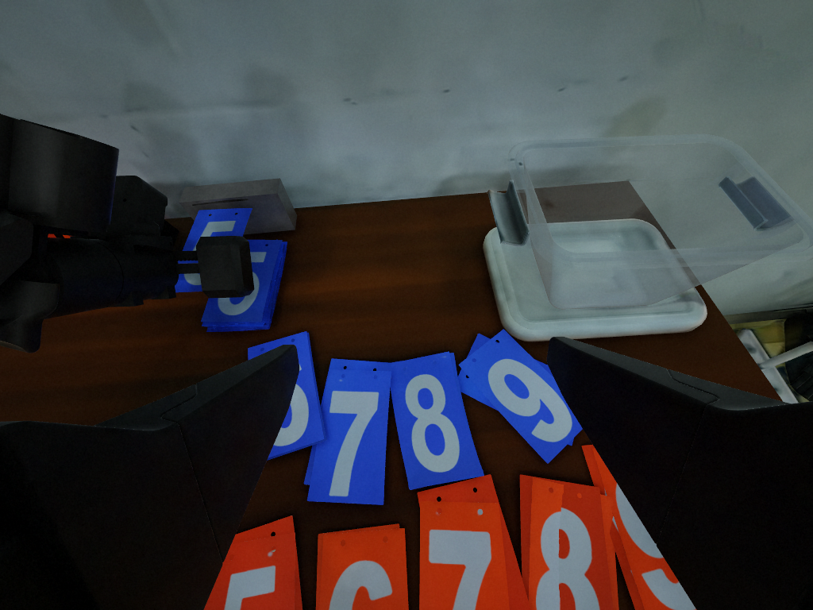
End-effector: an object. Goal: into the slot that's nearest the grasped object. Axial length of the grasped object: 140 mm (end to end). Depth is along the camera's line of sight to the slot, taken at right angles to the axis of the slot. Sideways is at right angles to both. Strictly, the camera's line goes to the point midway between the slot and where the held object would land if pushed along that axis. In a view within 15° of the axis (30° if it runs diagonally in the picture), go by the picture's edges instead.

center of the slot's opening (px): (219, 201)
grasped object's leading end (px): (225, 208)
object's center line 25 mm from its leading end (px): (220, 221)
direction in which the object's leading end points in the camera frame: [-0.03, -0.87, 0.49]
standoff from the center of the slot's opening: 11.7 mm
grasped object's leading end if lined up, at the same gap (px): (218, 207)
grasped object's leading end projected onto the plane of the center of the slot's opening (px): (227, 202)
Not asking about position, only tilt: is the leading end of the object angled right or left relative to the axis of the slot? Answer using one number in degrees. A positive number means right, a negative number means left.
1.5
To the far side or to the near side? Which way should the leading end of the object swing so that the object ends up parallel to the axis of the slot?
far side
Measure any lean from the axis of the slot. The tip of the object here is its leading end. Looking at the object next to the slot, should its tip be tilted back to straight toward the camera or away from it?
Its tip should be tilted back away from the camera.
